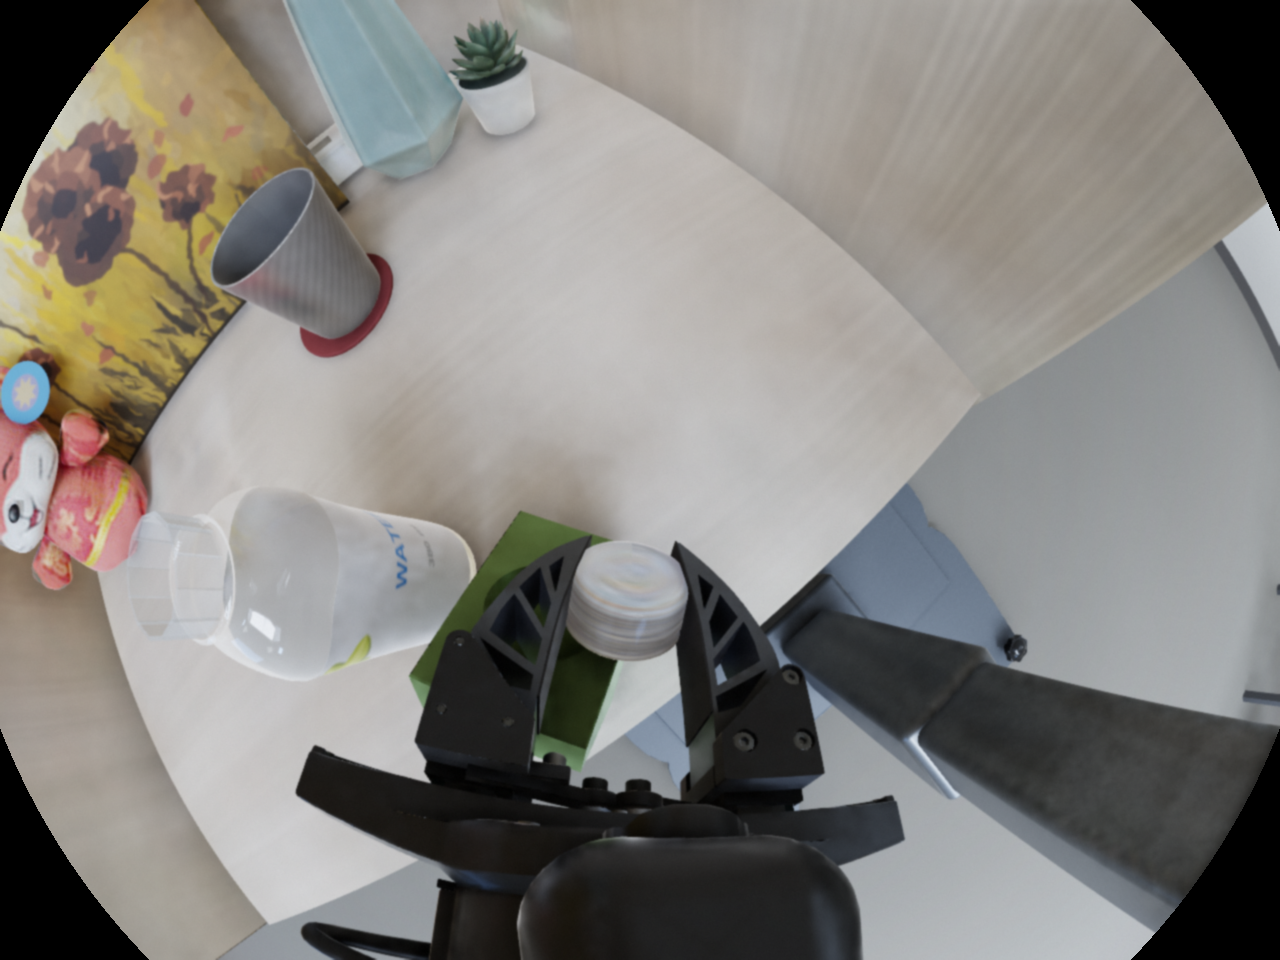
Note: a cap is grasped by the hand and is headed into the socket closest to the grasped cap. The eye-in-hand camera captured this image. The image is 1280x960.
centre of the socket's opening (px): (543, 609)
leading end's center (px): (623, 619)
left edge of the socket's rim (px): (485, 599)
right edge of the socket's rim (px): (602, 618)
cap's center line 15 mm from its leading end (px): (629, 585)
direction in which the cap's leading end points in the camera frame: [-0.17, 0.90, 0.41]
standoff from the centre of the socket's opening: 11 mm
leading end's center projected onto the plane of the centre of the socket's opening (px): (618, 636)
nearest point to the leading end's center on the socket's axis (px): (543, 591)
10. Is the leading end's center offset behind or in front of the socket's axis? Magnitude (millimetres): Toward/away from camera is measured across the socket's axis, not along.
7 mm in front
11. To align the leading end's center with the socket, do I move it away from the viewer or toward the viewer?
away
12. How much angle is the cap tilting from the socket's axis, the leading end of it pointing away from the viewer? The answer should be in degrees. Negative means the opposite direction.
-12
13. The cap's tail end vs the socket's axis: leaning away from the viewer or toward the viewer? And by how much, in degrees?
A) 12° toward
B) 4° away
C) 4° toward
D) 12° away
D
